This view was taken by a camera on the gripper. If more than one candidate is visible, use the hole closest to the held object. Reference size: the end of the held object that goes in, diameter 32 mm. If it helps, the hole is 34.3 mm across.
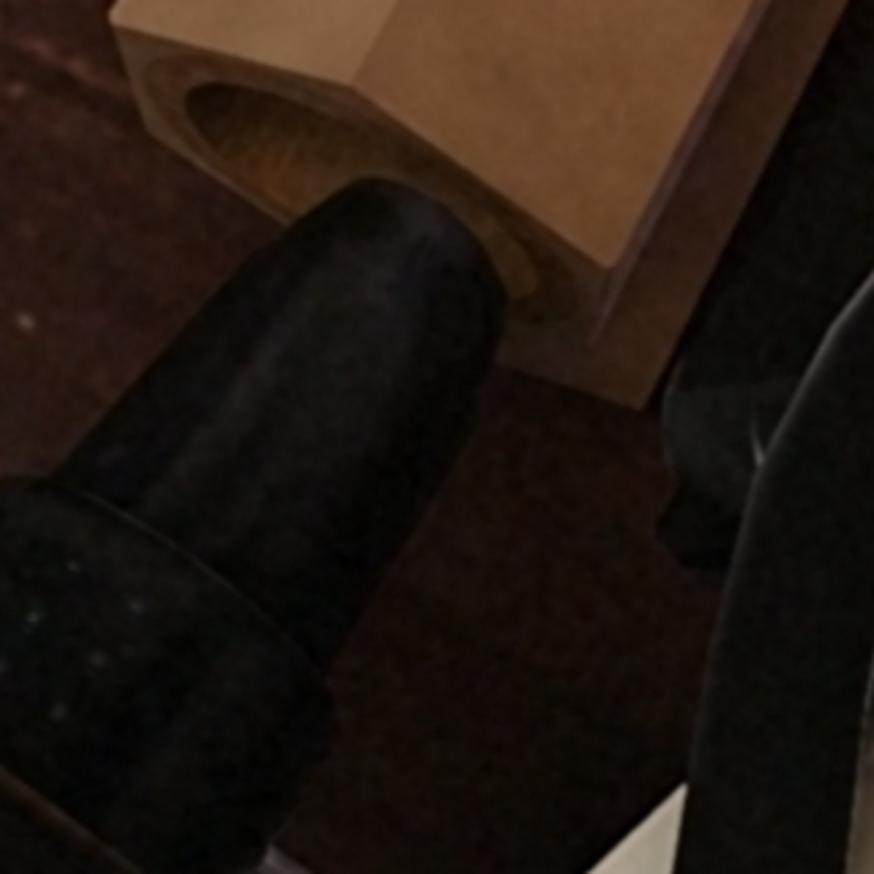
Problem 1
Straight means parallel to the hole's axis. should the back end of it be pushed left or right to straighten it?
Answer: right
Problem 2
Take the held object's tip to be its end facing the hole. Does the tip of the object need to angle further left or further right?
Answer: Further left
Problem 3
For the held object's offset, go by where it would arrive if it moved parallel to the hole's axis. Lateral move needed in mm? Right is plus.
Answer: -7 mm
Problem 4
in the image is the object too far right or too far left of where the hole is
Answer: too far right
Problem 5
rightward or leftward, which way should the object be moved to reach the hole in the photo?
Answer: leftward
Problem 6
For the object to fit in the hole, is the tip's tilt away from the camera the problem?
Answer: Yes
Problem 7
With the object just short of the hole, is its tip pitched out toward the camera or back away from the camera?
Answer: Back away from the camera
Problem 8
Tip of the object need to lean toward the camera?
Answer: Yes
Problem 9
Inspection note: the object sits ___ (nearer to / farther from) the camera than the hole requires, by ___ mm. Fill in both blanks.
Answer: Nearer to, 15 mm
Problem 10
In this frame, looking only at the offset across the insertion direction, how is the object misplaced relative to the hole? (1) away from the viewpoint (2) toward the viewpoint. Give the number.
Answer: 2
